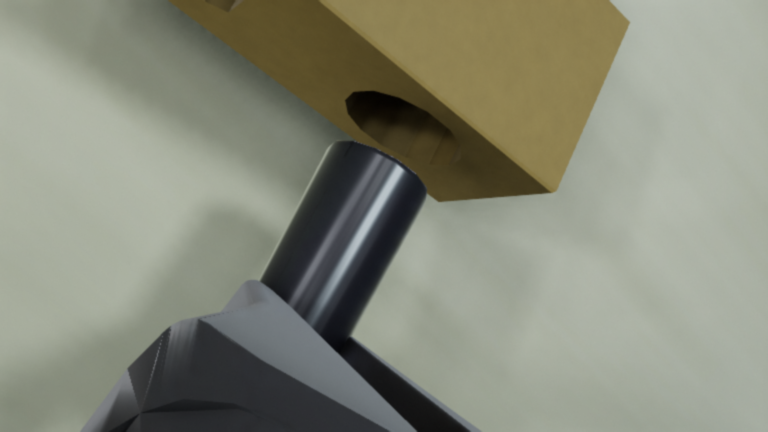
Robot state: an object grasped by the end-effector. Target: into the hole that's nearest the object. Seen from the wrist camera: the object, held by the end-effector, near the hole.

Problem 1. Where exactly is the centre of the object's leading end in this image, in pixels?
[379, 170]
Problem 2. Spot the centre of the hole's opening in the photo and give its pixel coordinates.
[402, 129]
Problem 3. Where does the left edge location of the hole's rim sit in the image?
[345, 99]
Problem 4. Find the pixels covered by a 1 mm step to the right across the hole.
5.6
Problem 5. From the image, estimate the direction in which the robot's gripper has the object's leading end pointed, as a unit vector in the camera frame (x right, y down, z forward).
[0.45, -0.85, 0.28]
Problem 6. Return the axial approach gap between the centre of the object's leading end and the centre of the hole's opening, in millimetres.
10.9
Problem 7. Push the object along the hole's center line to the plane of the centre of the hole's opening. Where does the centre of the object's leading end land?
[407, 116]
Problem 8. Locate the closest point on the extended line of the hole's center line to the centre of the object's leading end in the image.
[375, 181]
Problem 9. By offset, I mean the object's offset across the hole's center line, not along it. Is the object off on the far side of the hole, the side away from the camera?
No
